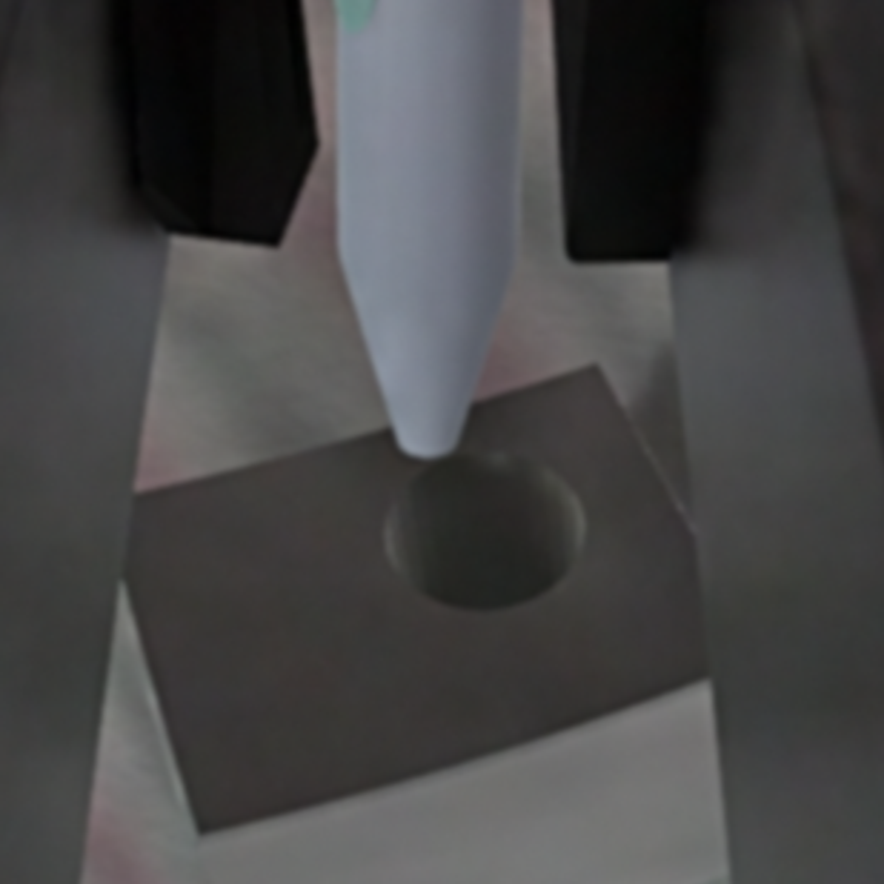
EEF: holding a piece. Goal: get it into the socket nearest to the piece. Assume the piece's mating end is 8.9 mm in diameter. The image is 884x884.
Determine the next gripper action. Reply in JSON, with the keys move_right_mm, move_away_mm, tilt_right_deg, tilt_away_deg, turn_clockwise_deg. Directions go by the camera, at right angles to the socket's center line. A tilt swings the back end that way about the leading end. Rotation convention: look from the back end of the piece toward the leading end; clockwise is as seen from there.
{"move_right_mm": 2.4, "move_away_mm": 2.0, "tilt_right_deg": -6, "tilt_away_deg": -21, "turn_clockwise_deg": 0}
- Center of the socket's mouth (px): (484, 529)
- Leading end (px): (427, 441)
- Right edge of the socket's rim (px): (583, 516)
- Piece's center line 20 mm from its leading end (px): (429, 110)
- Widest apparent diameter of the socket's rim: 199 px
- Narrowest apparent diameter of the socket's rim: 157 px
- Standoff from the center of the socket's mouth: 1.32 cm
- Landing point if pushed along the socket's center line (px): (446, 561)
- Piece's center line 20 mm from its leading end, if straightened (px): (393, 202)
